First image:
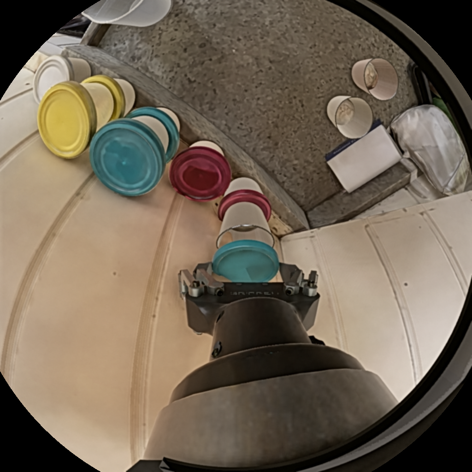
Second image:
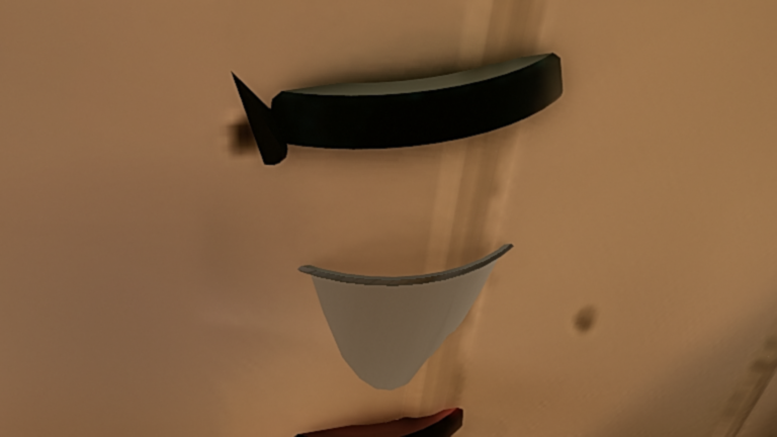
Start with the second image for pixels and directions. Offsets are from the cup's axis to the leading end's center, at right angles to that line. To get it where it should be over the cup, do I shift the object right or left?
right
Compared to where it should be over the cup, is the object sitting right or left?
left
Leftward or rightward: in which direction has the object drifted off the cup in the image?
Leftward
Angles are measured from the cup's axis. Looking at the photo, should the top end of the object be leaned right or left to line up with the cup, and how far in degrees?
Right, 8°
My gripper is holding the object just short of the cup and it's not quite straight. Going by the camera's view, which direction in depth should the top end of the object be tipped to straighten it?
Toward the camera
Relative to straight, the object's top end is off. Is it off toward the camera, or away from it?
away
